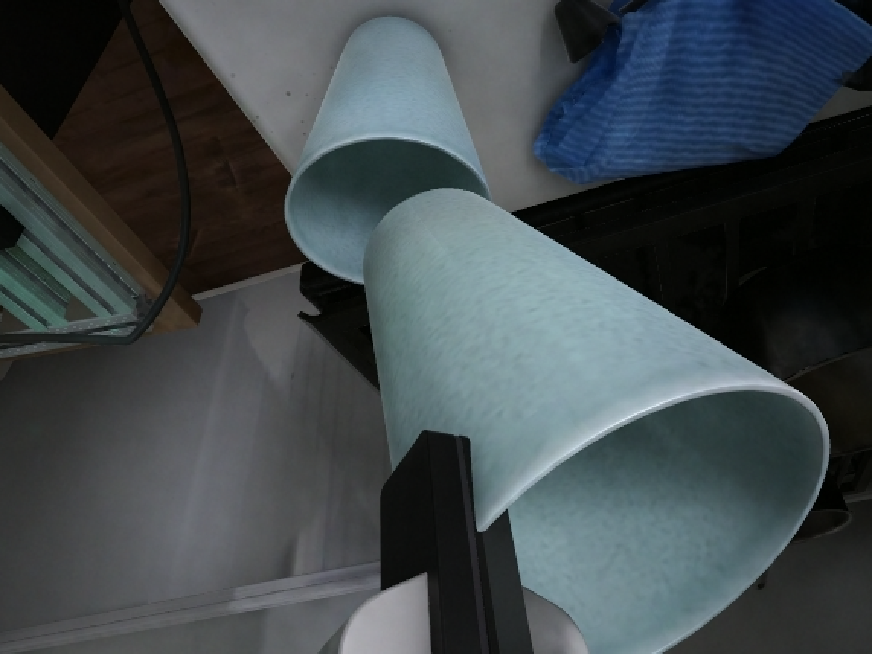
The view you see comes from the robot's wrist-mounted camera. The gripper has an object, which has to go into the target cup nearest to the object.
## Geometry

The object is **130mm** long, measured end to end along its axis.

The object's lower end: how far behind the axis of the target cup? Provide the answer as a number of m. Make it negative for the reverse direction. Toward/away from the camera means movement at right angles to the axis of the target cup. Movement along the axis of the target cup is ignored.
-0.0195

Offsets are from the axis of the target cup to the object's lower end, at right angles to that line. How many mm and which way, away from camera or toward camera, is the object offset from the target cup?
19.5 mm toward the camera.

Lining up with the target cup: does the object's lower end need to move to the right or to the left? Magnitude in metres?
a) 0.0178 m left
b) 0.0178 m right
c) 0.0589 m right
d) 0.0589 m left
a

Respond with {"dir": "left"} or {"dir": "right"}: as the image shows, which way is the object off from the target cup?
{"dir": "right"}

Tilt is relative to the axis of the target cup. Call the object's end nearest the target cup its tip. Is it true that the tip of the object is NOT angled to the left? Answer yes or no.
no

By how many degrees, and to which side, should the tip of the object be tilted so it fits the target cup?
15° to the right

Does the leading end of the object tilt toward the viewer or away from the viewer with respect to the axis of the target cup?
Away
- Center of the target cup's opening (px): [391, 222]
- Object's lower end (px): [437, 258]
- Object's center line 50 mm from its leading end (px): [488, 334]
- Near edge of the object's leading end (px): [431, 188]
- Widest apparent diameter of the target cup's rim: 201 px
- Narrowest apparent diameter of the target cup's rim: 145 px
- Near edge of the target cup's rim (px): [387, 139]
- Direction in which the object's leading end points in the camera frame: [-0.36, -0.50, 0.79]
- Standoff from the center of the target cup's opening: 0.0391 m
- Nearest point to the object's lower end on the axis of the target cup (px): [391, 292]
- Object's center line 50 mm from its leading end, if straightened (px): [444, 376]
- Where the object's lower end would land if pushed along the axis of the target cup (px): [433, 187]
